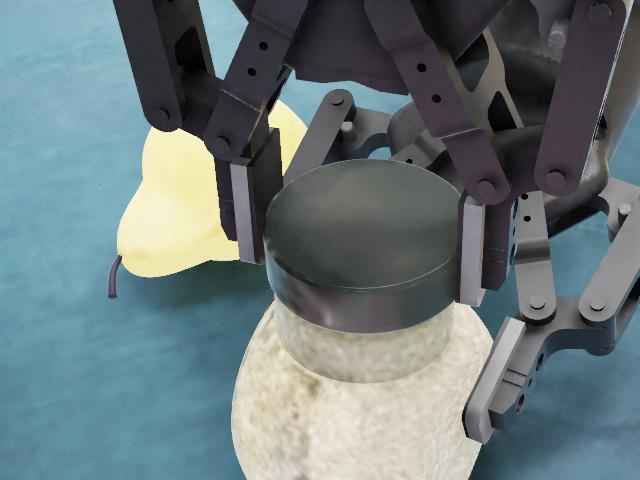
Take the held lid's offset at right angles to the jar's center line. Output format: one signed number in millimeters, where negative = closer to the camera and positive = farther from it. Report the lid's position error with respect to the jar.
1.3

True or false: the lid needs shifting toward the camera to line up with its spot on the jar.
True

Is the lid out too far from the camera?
Yes

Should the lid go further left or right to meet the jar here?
left

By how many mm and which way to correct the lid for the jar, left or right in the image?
1.1 mm left

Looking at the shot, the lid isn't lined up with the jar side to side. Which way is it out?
Right
